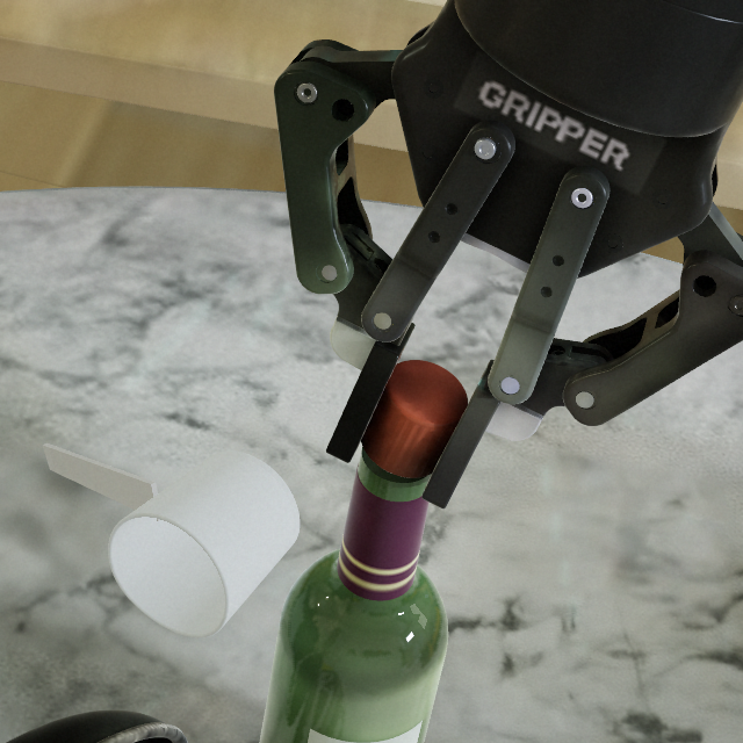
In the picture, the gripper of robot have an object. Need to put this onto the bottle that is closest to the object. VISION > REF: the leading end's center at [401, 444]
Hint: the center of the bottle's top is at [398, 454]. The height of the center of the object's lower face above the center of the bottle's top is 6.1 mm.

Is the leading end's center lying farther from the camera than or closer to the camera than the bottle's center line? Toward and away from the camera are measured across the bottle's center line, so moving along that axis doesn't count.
closer

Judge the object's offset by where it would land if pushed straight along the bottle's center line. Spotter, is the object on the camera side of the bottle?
Yes

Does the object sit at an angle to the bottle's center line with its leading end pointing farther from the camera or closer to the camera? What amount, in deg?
0°

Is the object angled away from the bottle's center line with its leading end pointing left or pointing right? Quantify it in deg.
left, 10°
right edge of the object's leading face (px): [443, 458]
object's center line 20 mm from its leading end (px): [425, 395]
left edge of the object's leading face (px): [359, 430]
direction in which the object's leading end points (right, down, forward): [-0.30, 0.66, 0.69]
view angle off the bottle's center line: 44°
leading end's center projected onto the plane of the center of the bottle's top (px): [398, 459]
